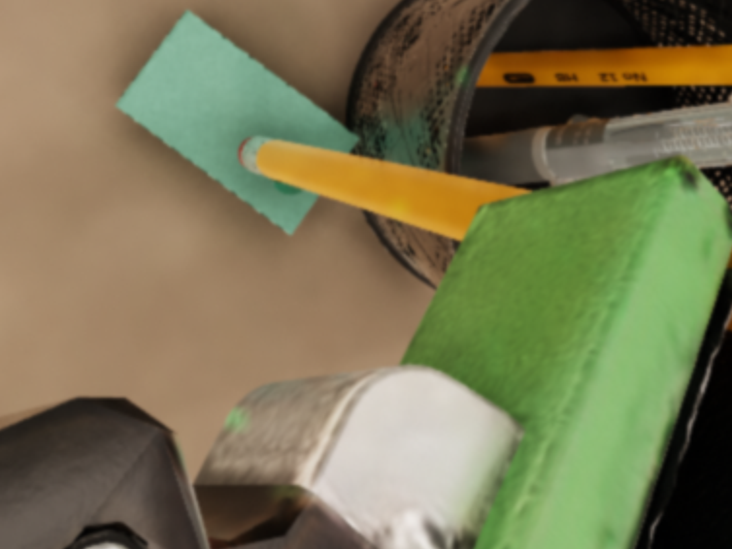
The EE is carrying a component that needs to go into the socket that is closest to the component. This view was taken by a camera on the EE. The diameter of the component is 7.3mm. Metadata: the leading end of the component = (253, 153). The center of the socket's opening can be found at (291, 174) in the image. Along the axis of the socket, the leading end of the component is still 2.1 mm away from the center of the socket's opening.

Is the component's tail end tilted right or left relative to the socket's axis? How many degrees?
right, 9°
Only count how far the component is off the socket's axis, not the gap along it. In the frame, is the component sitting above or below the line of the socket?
Above
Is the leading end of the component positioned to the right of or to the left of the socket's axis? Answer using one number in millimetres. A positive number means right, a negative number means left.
-8.2
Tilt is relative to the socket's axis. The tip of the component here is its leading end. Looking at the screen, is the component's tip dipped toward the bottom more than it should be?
Yes
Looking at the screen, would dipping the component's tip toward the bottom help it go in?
No
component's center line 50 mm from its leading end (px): (325, 172)
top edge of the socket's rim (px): (291, 154)
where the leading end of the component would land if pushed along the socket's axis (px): (252, 152)
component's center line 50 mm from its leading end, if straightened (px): (277, 182)
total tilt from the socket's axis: 9°
